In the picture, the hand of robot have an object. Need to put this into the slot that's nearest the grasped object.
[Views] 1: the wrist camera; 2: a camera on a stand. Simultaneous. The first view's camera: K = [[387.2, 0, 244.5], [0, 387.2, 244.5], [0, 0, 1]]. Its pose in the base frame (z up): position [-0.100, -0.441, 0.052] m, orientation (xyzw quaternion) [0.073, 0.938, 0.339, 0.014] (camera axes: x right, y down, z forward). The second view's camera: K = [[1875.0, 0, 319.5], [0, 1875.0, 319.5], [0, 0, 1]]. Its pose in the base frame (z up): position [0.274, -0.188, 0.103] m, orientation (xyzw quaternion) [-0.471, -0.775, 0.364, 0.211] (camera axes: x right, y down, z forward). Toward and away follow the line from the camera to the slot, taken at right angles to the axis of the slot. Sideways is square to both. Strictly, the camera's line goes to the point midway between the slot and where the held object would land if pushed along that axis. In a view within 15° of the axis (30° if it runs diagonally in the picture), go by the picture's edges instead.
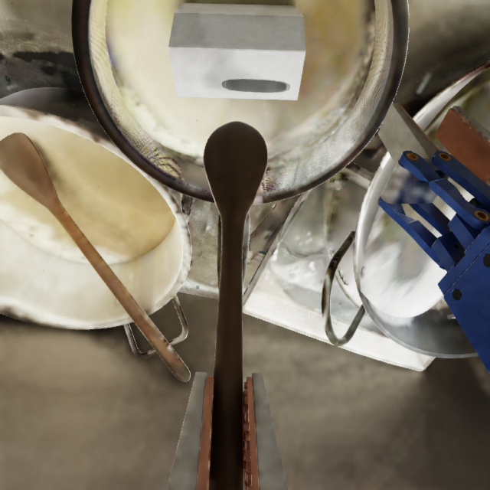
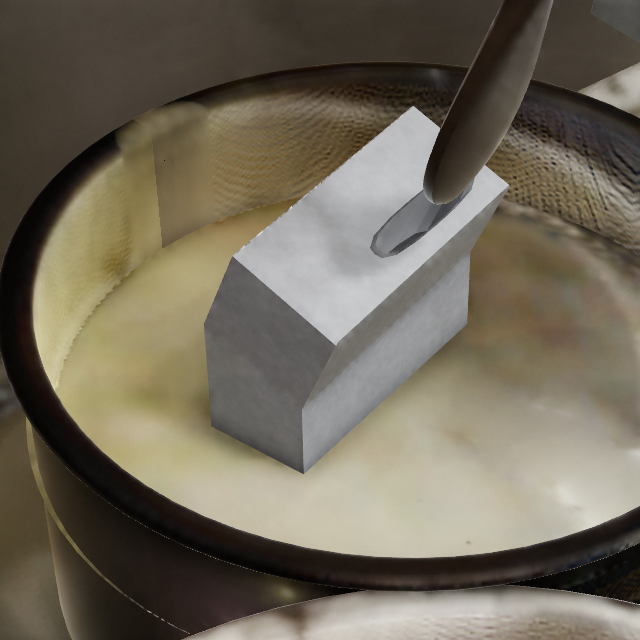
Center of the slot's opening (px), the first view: (256, 85)
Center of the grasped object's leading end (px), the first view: (236, 123)
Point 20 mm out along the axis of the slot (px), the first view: (255, 108)
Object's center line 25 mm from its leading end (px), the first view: (236, 151)
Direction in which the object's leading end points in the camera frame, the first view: [0.01, -0.84, 0.54]
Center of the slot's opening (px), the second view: (423, 212)
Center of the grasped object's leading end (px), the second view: (450, 192)
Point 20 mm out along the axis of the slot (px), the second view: (447, 168)
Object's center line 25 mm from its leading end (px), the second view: (477, 127)
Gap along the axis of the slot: 26.3 mm
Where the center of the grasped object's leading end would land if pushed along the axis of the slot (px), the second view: (418, 250)
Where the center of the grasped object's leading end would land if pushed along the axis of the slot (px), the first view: (238, 94)
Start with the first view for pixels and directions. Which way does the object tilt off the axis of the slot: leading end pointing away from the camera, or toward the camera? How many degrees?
4.9° away
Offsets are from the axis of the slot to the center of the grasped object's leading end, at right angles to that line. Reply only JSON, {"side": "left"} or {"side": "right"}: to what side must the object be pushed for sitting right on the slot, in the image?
{"side": "right"}
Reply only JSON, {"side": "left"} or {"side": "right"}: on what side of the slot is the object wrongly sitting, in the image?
{"side": "left"}
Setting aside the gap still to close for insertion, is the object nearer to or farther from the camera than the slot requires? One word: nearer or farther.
farther
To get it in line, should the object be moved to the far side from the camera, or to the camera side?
To the camera side, 7.0 mm.
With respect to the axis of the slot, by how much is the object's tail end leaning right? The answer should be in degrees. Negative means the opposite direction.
1.0
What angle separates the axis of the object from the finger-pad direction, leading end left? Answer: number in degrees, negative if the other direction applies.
0.0
